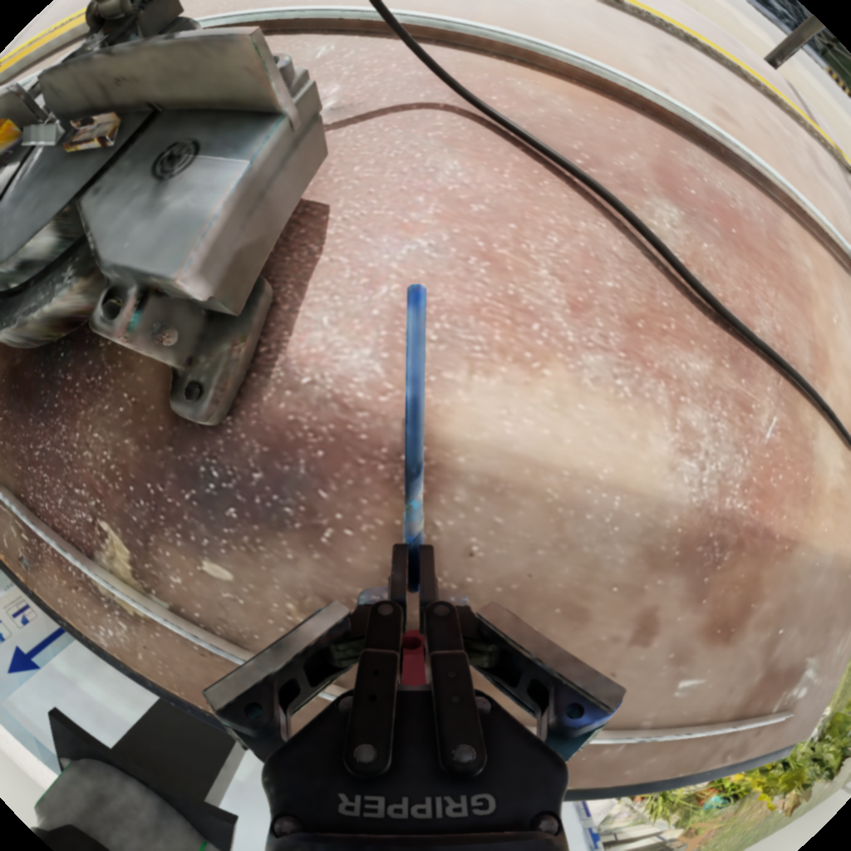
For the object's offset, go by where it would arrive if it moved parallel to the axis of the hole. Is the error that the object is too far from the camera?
Yes
